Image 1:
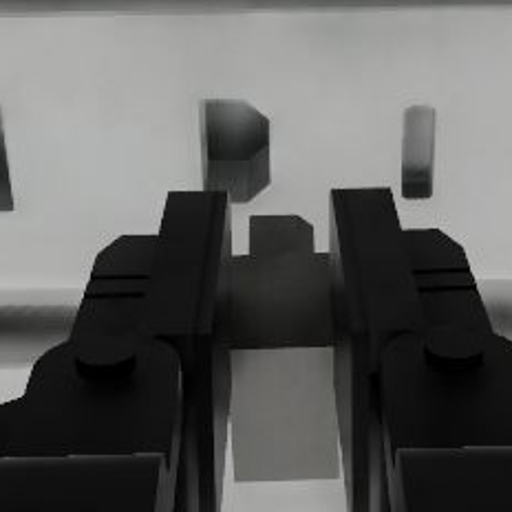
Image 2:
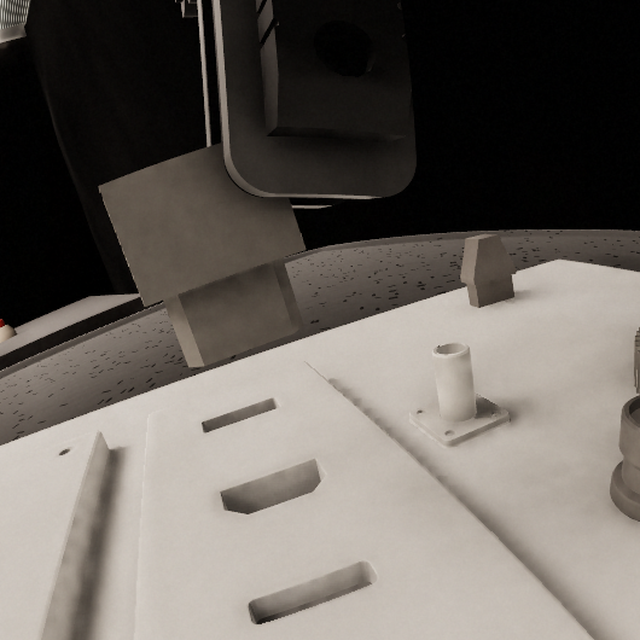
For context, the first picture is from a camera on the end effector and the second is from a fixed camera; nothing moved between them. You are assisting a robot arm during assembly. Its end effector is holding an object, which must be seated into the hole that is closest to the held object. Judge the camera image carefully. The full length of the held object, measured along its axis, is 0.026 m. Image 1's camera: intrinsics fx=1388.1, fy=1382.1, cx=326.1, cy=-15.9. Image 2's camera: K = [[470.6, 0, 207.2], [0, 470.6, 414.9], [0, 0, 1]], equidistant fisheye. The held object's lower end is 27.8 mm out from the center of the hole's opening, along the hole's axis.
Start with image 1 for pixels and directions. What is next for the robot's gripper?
Move the object 7.1 mm to the left and 2.1 mm away from the viewer. Then slide it straight in.
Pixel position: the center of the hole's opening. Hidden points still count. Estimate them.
(235, 152)
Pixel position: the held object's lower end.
(283, 264)
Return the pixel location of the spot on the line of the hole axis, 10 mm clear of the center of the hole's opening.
(233, 193)
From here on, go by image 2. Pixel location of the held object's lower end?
(244, 343)
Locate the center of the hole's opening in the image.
(273, 488)
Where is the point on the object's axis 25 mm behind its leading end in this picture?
(181, 169)
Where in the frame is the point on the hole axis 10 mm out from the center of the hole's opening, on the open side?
(258, 438)
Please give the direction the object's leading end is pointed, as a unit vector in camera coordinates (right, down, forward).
[0.34, 0.87, 0.36]
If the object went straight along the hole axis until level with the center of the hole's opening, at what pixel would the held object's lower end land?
(293, 505)
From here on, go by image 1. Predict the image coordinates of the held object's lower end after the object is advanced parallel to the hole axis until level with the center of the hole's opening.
(283, 142)
